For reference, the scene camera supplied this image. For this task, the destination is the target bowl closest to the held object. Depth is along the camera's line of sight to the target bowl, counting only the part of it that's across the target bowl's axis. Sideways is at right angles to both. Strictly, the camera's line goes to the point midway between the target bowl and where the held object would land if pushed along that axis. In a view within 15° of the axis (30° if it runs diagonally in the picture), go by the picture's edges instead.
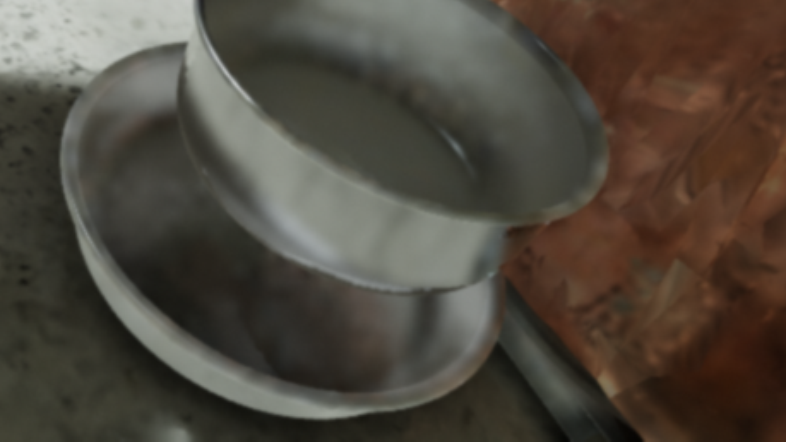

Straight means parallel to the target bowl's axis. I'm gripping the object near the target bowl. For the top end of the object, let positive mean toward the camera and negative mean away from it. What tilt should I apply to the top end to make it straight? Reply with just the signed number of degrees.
-2
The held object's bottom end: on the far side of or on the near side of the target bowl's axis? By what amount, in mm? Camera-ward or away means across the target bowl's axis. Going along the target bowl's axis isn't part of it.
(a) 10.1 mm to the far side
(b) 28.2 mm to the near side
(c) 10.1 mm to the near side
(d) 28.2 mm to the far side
a
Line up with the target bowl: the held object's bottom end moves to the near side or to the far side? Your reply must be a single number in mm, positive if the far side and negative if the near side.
-10.1
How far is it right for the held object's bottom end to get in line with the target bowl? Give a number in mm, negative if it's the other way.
-7.7
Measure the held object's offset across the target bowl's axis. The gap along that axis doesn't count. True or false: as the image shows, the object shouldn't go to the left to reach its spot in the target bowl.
False
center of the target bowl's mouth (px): (290, 185)
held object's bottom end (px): (336, 161)
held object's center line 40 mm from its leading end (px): (397, 56)
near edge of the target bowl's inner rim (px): (195, 338)
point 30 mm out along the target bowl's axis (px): (333, 110)
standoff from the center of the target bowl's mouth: 8.4 mm
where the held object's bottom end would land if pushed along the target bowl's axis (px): (324, 180)
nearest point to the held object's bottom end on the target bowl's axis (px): (301, 165)
